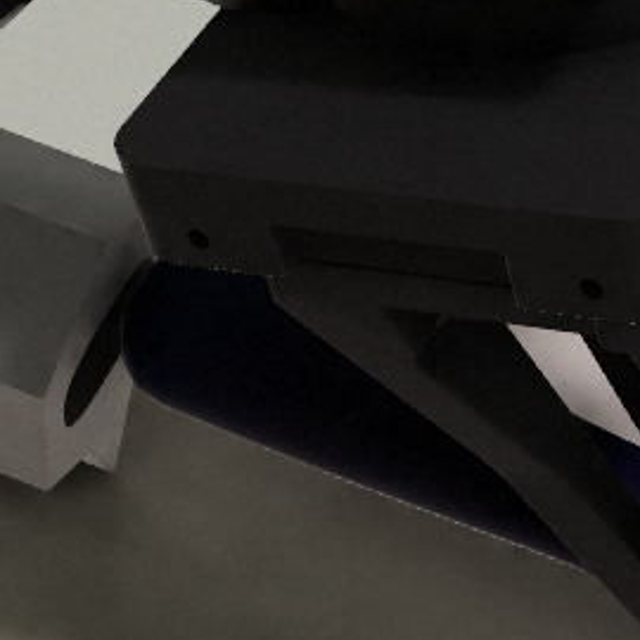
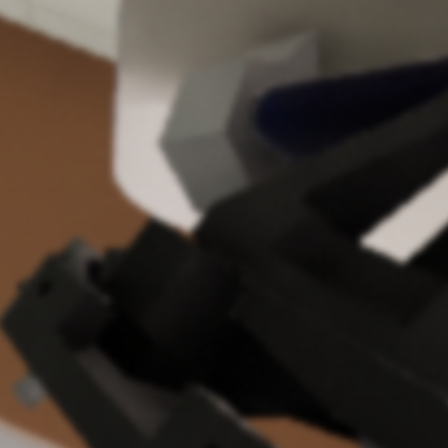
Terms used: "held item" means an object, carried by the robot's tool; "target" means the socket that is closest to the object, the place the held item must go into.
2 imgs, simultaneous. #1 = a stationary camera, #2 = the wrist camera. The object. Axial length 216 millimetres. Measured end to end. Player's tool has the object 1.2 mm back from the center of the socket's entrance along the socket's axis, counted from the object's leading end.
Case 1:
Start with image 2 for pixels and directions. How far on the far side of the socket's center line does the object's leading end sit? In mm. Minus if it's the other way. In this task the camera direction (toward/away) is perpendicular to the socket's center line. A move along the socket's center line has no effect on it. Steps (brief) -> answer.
Image 2: leading end at (268, 131), socket at (285, 131)
Image 1: leading end at (138, 292), socket at (109, 340)
Let g be the gap along the axis, d the offset away from image 2's camera, and s the offset downward in image 2
s ≈ -0.6 mm
In image 2 it looks -4.1 mm out along the axis: 0.73 g + 0.68 d = -4.1
In image 1 it looks -7.3 mm across the axis (down is positive): 1.0 d + 0.09 s = -7.3
Solving: g = 1.1 mm, d = -7.2 mm
=> -7.2
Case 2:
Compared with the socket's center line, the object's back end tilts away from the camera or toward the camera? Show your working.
Leading end at (268, 131)
30 mm back along its center line: (371, 112)
If it were straight, that would be at (366, 113)
The difference has a component of 5.4 px away from the camera
At about 2.73 px/mm, that's 5.4 / 2.73 = 2.0 mm
Its back end leans asin(2.0 / 30) = 4° that way, so its leading end points toward the camera
=> Away
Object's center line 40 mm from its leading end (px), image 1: (408, 416)
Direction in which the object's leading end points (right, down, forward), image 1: [-0.90, -0.41, 0.14]
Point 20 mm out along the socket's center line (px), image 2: (347, 119)
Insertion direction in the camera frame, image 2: [-0.74, 0.14, 0.66]
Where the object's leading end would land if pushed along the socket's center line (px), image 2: (265, 132)
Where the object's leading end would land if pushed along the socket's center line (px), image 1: (129, 289)
